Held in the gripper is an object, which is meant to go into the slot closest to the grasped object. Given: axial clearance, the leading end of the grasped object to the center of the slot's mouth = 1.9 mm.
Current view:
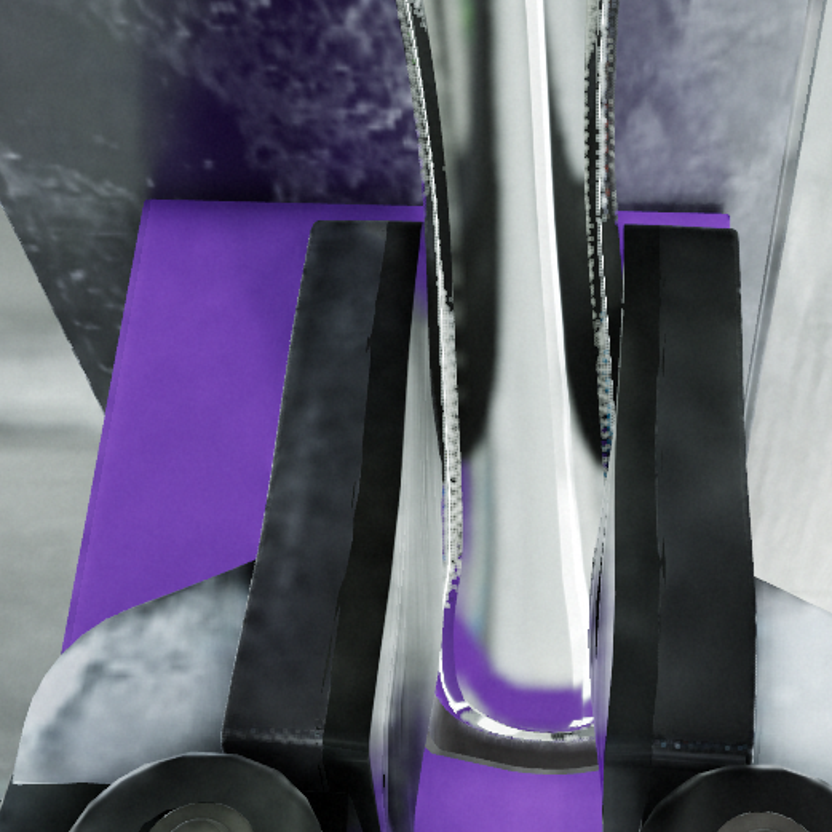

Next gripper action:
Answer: It's lined up and straight, so push it straight in.

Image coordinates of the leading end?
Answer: (548, 704)

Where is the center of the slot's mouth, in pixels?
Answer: (547, 710)

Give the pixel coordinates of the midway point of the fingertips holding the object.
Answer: (531, 337)

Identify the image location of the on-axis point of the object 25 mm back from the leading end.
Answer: (542, 596)

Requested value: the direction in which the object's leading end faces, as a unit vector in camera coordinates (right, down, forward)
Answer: [0.01, 0.52, 0.86]

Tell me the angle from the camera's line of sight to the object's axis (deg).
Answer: 20 degrees

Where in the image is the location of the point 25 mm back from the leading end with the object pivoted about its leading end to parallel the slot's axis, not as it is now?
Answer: (539, 604)

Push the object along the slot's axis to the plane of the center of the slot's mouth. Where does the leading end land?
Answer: (548, 710)

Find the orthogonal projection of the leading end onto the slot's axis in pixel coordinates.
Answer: (547, 703)
